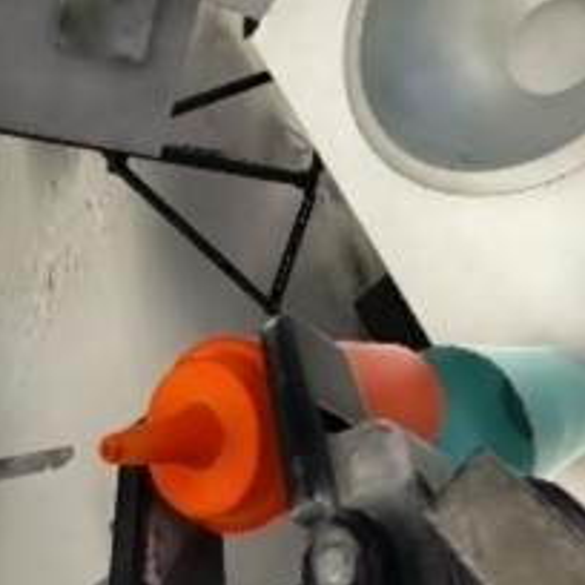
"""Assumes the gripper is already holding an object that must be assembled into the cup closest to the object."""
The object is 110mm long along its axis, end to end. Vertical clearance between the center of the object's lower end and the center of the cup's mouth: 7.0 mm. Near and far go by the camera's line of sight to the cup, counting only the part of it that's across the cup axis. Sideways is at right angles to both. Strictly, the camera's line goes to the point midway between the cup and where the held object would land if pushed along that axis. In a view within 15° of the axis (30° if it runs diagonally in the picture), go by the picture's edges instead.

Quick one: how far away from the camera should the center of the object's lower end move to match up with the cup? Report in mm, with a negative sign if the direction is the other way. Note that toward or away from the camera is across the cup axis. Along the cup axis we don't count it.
-15

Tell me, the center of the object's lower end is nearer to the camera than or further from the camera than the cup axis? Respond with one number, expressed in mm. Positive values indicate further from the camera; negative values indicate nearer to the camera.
15

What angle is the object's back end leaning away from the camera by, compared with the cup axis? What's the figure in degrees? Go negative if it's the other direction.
-16.2

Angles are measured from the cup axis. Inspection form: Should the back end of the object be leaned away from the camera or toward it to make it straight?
The back end should be leaned 16.2° away from the camera.
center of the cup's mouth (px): (454, 427)
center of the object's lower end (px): (389, 400)
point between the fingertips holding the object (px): (232, 386)
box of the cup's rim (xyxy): [391, 349, 531, 511]
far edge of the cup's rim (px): (394, 439)
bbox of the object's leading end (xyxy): [340, 344, 445, 459]
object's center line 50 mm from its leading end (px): (310, 415)
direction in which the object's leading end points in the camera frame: [0.55, 0.18, 0.81]
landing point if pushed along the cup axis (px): (403, 397)
